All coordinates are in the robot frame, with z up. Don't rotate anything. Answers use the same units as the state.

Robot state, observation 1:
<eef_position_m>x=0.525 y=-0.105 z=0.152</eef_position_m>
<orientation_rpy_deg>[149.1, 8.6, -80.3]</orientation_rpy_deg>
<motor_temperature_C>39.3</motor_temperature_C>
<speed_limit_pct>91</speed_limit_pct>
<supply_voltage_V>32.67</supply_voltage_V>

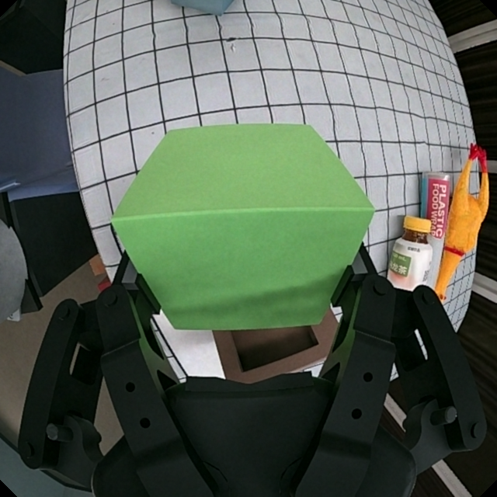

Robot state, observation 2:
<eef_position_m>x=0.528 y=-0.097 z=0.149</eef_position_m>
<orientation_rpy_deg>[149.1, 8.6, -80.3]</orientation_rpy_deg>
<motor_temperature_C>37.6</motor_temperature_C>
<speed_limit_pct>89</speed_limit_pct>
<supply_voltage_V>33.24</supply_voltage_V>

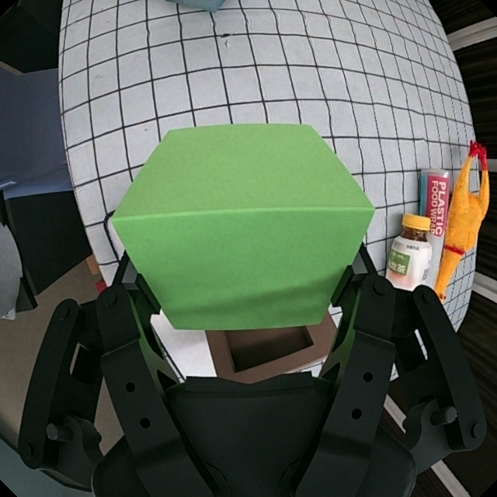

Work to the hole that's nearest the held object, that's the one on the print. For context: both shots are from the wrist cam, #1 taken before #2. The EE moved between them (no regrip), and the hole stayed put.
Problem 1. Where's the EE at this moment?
x=0.528 y=-0.097 z=0.149
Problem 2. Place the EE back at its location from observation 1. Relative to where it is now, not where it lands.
x=-0.003 y=-0.008 z=0.003
